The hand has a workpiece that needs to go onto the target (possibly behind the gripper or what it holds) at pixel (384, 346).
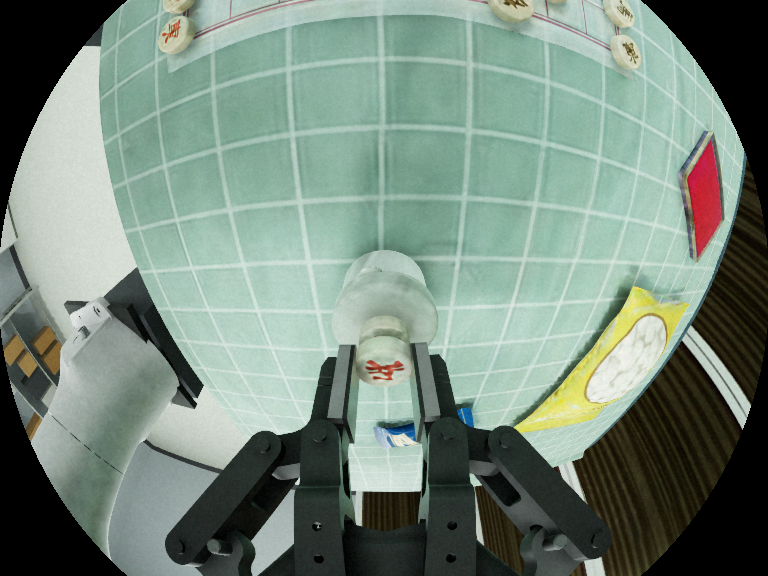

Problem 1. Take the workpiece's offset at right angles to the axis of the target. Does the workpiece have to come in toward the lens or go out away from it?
out
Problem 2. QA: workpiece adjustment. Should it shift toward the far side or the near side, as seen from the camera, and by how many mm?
Far side, 4.5 mm
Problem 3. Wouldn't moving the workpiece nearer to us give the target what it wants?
No
